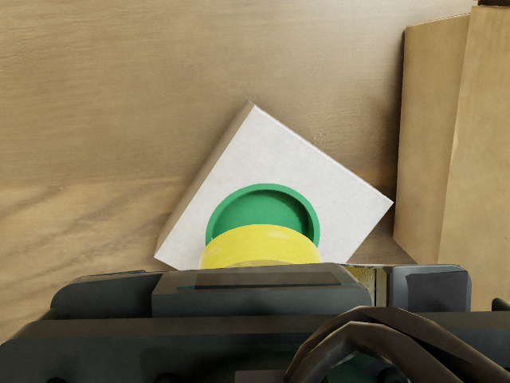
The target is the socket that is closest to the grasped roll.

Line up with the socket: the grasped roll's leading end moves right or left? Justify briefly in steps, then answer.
Leading end at (260, 267), socket at (263, 237)
Gap along the axis ≈ 34.5 mm
Pushed straight in, it lands at (251, 234)
Its miss has a component of 10.7 px left
Scale that way ≈ 1.86 px/mm
Offset = 10.7 / 1.86 = 5.8 mm
Answer: right
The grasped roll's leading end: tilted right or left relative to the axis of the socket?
right
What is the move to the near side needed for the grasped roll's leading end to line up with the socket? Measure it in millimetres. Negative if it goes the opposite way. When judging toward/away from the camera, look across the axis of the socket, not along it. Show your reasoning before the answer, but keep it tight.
Leading end at (260, 267), socket at (263, 237)
Gap along the axis ≈ 34.5 mm
Pushed straight in, it lands at (251, 234)
Its miss has a component of 6.9 px to the near side
Scale that way ≈ 1.67 px/mm
Offset = 6.9 / 1.67 = 4.1 mm
Answer: -4.1
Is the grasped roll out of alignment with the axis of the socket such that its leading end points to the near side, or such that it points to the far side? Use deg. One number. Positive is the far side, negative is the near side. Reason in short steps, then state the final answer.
Leading end at (260, 267)
10 mm back along its center line: (261, 285)
If it were straight, that would be at (263, 279)
The difference has a component of 6.2 px to the far side
At about 2.01 px/mm, that's 6.2 / 2.01 = 3.1 mm
Its rear end leans asin(3.1 / 10) = 18° that way, so its leading end points to the near side
Answer: -18
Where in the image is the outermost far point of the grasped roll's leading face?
(275, 301)
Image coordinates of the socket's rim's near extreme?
(249, 191)
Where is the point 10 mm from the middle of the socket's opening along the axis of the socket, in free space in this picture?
(266, 246)
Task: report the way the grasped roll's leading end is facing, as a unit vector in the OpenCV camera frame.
[-0.02, -0.63, 0.77]
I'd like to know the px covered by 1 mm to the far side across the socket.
1.7
